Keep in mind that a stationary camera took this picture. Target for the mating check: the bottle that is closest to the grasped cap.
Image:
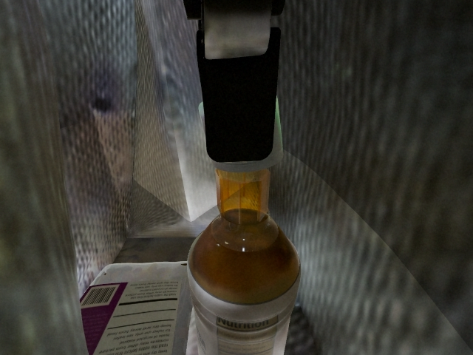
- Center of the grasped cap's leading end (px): (246, 157)
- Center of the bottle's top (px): (242, 170)
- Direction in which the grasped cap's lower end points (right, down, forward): [0.14, 0.88, 0.46]
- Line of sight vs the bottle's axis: 65°
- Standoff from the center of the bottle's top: 8 mm
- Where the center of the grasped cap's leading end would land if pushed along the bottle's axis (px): (246, 174)
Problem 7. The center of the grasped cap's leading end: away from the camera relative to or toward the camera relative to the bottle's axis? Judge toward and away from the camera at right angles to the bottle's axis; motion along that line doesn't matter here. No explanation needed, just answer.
Toward
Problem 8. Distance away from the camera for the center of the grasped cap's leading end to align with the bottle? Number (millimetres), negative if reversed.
+4
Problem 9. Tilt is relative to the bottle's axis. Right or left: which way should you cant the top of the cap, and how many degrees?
Right, 7 degrees
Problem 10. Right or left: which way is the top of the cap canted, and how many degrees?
Left, 7 degrees
